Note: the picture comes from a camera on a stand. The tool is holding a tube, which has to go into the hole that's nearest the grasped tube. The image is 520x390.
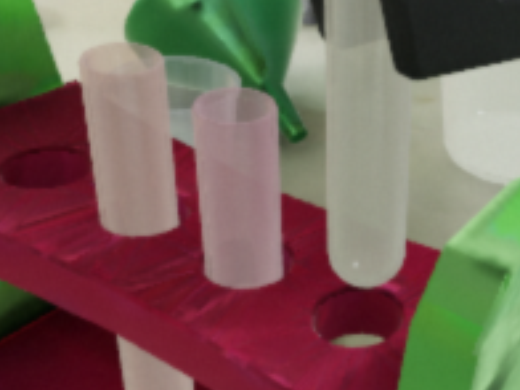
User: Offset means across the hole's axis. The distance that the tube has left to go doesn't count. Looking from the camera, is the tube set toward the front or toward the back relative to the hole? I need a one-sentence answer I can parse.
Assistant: It is set toward the back.

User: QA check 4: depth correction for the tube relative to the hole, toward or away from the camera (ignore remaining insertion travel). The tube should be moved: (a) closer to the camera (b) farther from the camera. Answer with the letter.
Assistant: a

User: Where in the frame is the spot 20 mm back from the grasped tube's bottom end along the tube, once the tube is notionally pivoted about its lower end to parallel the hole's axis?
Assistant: [370, 166]

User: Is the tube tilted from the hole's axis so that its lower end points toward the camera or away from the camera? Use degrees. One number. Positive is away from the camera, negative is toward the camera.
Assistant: 1

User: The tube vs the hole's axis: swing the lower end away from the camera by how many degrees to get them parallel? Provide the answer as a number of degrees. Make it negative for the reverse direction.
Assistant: -1

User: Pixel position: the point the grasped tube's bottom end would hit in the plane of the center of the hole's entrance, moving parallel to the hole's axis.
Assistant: [366, 291]

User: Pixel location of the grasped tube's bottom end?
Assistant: [366, 279]

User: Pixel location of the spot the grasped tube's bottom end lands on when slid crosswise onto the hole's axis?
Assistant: [358, 302]

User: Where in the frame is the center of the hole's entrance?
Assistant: [358, 315]
